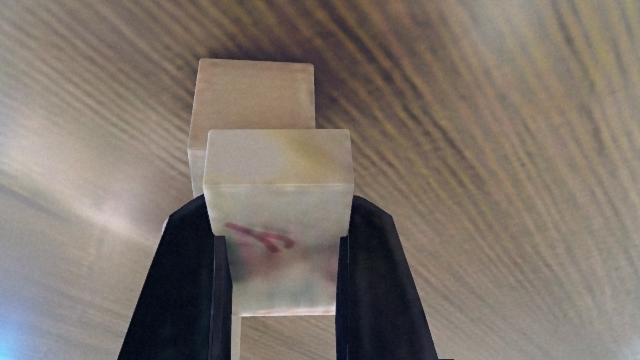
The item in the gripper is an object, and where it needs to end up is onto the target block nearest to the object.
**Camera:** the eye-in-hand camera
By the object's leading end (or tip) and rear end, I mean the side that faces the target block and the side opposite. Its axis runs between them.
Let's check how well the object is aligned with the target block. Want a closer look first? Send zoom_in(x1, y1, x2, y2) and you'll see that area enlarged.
zoom_in(110, 0, 470, 360)
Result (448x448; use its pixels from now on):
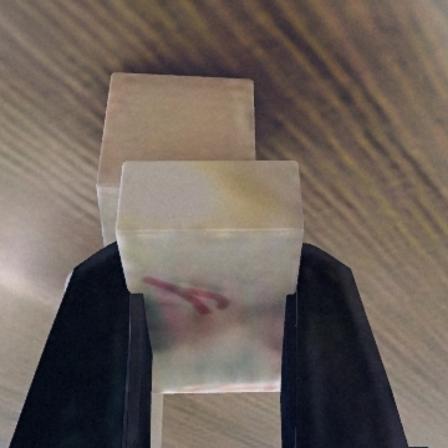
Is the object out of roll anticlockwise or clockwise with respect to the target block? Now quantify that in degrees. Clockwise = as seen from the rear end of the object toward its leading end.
Anticlockwise, 4°
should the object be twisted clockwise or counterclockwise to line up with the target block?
clockwise
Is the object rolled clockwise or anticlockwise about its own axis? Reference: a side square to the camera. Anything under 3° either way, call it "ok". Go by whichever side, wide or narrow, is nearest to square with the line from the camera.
ok
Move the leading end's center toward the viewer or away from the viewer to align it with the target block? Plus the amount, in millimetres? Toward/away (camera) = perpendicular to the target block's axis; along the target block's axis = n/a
Toward, 5.3 mm
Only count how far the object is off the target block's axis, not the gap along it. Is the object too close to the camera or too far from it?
Too far
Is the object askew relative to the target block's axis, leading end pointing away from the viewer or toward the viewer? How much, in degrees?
Away, 1°
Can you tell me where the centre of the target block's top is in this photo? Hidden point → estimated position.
(176, 234)
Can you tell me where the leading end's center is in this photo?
(214, 260)
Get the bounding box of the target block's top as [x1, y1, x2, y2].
[93, 184, 257, 275]
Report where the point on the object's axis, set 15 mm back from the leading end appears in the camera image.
(214, 327)
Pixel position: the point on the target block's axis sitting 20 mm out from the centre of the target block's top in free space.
(172, 327)
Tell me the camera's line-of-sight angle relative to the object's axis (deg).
56°
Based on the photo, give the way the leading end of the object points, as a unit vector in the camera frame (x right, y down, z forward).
[-0.04, -0.80, 0.60]
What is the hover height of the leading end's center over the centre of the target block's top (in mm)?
2.2 mm
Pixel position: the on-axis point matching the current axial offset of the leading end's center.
(176, 244)
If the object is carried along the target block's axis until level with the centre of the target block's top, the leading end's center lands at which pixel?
(214, 250)
